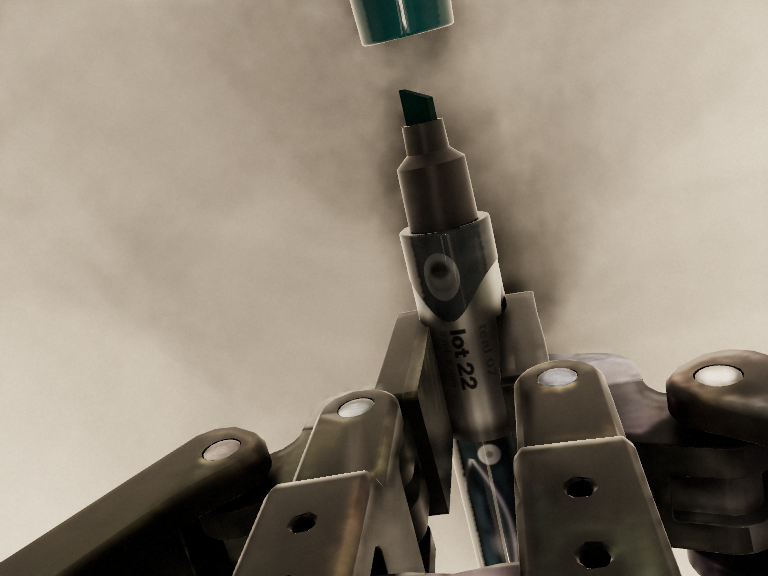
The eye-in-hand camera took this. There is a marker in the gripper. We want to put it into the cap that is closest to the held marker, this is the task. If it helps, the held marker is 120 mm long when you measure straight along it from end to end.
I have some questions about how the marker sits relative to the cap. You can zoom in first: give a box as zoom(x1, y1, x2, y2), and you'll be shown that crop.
zoom(230, 0, 560, 330)
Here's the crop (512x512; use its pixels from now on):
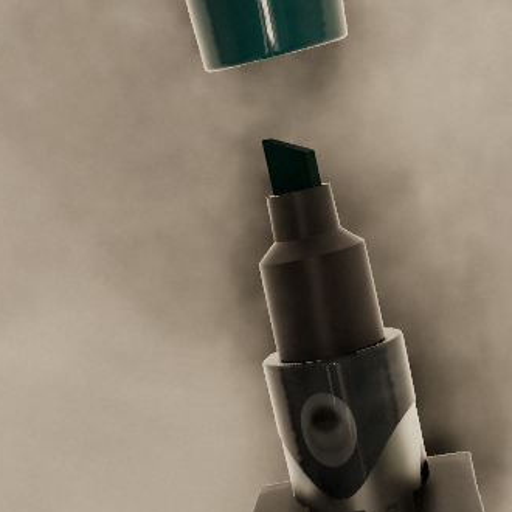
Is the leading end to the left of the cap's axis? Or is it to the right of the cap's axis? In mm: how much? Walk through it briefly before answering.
Leading end at (279, 136), cap at (276, 54)
Gap along the axis ≈ 8.2 mm
Pushed straight in, it lands at (262, 59)
Its miss has a component of 15.0 px left
Scale that way ≈ 9.12 px/mm
Offset = 15.0 / 9.12 = 1.6 mm
So: left, 1.6 mm
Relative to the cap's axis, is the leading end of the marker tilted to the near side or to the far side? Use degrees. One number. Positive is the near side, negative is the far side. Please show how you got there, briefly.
Leading end at (279, 136)
30 mm back along its center line: (335, 394)
If it were straight, that would be at (334, 388)
The difference has a component of 7.8 px to the near side
At about 2.62 px/mm, that's 7.8 / 2.62 = 3.0 mm
Its rear end leans asin(3.0 / 30) = 6° that way, so its leading end points to the far side
So: -6
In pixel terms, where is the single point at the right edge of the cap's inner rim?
(336, 39)
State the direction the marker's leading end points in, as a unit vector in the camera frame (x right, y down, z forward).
[-0.23, -0.94, -0.24]
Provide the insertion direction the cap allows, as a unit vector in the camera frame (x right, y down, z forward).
[-0.23, -0.91, -0.34]
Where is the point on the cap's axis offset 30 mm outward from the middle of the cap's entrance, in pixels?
(331, 309)
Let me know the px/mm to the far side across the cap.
0.2
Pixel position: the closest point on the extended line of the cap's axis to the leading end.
(292, 128)
